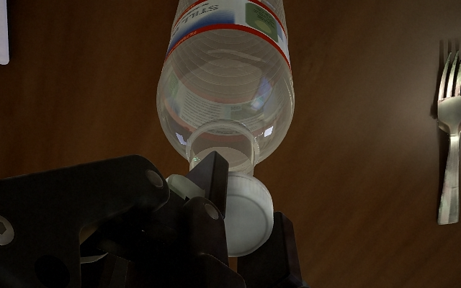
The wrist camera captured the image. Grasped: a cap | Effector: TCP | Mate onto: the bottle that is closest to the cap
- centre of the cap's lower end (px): (232, 206)
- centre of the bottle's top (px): (221, 171)
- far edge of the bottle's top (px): (220, 194)
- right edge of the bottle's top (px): (254, 172)
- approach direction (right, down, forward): [0.03, -0.63, 0.78]
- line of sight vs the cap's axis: 32°
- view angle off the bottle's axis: 42°
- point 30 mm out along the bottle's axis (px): (217, 232)
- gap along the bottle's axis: 16.8 mm
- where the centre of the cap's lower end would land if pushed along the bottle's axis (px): (233, 174)

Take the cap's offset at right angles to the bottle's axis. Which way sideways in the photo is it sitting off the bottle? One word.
right

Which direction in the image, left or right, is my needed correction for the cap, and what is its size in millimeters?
Left, 4.6 mm

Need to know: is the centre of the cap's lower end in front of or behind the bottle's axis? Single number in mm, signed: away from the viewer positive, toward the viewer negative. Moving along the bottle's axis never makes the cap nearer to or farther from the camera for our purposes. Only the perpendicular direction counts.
1.5

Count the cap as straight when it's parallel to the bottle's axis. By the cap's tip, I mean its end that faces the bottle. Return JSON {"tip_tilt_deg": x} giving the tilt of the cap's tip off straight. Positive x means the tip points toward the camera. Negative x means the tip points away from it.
{"tip_tilt_deg": -15}

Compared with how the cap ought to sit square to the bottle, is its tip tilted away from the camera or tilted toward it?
Away from the camera
